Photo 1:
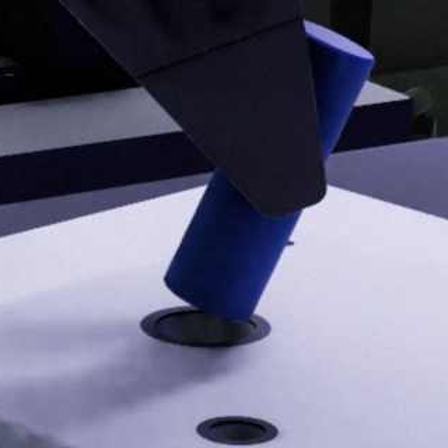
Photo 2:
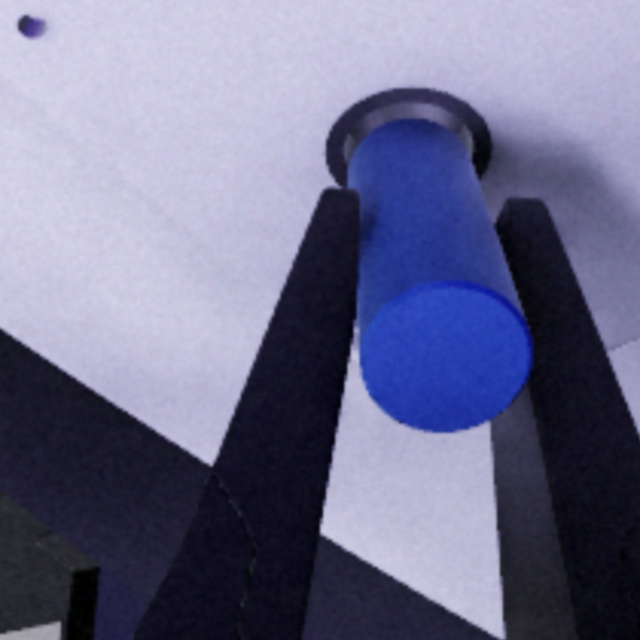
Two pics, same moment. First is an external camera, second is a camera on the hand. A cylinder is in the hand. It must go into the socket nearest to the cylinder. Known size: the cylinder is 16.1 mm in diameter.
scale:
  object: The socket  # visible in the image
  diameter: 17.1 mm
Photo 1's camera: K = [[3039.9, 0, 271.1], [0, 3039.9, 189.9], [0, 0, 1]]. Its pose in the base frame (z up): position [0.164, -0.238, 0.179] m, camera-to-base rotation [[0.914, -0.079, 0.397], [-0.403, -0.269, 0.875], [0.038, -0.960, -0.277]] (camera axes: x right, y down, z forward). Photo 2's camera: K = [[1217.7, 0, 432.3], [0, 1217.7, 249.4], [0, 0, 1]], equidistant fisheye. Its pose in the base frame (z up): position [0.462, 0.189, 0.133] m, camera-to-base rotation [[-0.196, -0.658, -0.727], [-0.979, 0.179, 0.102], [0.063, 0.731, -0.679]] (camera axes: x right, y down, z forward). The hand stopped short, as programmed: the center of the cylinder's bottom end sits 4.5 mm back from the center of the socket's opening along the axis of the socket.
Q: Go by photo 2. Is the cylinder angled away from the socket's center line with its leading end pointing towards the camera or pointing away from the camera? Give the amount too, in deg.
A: 23° away
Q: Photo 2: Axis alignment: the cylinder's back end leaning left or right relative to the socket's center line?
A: right
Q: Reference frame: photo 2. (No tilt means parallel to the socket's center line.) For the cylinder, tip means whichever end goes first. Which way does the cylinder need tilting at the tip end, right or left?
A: Right
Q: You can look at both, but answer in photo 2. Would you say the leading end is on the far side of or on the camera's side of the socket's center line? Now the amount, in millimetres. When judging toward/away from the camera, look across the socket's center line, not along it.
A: 0 mm
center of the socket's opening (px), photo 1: [205, 325]
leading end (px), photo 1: [205, 300]
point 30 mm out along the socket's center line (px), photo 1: [211, 153]
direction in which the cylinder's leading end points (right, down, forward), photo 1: [-0.43, 0.88, 0.20]
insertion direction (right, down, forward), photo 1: [-0.04, 0.96, 0.28]
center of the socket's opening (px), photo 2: [408, 152]
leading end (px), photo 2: [410, 176]
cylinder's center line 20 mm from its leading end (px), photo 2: [422, 237]
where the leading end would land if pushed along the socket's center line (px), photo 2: [408, 152]
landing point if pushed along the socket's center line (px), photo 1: [204, 325]
